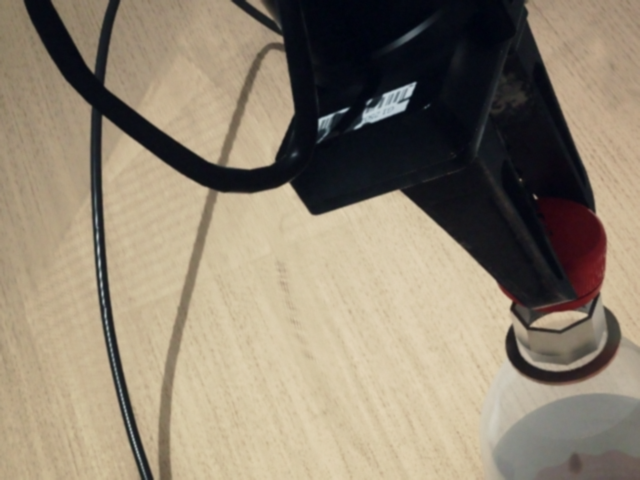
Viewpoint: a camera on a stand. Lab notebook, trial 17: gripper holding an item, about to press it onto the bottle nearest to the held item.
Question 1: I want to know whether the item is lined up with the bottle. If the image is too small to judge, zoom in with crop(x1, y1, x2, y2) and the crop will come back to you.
crop(440, 200, 640, 400)
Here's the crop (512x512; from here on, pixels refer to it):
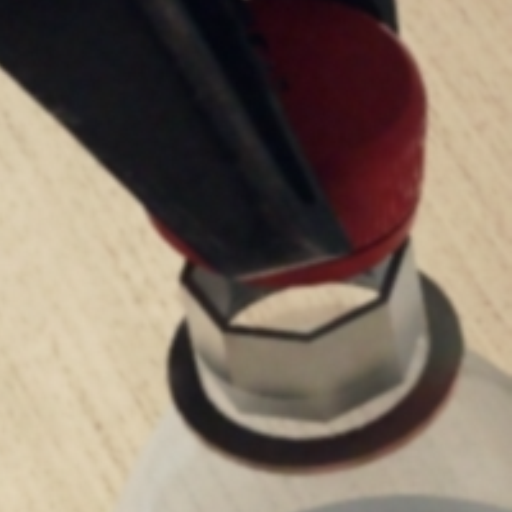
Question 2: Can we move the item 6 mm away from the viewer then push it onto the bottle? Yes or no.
No. That move goes the wrong way. Tilt the item's top 12.1° to the left, pivoting on its bottom. Shift the item 6 mm toward the viewer. Then slide it straight on.
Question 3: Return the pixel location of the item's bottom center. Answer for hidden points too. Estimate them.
(278, 188)
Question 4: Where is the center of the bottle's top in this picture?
(294, 257)
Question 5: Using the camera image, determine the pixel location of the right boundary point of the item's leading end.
(418, 181)
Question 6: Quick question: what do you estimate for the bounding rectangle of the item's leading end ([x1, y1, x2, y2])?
[138, 92, 419, 288]
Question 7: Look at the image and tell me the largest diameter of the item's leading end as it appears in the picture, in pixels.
282
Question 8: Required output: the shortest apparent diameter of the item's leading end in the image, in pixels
194
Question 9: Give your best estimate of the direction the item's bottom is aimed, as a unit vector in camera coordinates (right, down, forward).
[0.02, 0.73, 0.69]
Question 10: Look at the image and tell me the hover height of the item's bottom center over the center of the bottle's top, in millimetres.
5
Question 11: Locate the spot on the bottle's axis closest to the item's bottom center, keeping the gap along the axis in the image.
(287, 225)
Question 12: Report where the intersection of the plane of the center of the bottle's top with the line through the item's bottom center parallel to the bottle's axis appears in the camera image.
(285, 220)
